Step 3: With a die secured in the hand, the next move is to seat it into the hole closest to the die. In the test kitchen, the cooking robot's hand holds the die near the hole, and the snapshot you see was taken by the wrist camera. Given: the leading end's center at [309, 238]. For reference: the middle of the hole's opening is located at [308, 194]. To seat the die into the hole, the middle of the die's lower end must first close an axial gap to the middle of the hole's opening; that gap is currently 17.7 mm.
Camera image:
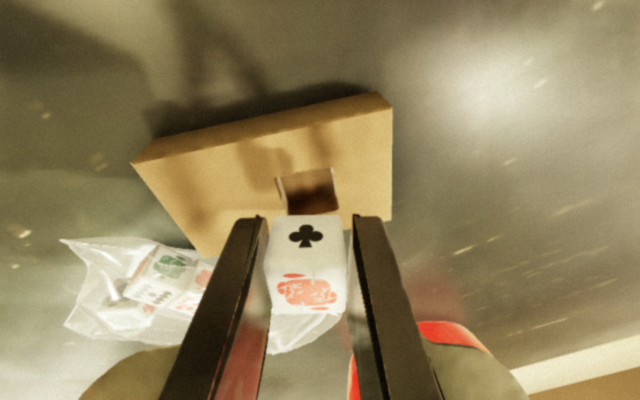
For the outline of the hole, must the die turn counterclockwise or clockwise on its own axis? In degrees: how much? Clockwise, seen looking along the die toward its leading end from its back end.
counterclockwise, 8 degrees
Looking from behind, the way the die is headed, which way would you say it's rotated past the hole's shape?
Clockwise.
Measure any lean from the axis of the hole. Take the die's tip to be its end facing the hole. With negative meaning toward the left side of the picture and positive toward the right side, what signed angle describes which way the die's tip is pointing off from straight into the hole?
+6°
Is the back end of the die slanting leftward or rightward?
It slants leftward.
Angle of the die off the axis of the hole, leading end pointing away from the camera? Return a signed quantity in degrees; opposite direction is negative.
5
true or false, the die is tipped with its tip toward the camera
false
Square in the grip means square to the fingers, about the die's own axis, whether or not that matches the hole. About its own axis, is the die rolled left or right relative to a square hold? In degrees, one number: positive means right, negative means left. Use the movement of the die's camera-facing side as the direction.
-2
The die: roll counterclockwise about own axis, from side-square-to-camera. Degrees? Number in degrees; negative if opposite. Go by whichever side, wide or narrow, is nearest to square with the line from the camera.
6
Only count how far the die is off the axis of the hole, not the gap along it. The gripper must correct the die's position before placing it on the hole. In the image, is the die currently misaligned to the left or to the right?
To the left
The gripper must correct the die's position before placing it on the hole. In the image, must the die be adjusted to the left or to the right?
To the right
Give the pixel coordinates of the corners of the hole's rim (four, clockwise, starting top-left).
[272, 177], [332, 164], [339, 209], [288, 220]
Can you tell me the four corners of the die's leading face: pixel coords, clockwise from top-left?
[273, 213], [340, 211], [340, 259], [282, 261]
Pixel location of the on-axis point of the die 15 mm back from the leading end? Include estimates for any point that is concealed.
[306, 289]
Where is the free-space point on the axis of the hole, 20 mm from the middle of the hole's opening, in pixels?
[314, 243]
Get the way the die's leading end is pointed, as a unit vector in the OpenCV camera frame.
[0.00, -0.56, 0.83]
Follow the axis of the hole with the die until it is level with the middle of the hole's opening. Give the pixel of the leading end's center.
[304, 195]
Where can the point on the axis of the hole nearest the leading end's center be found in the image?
[313, 236]
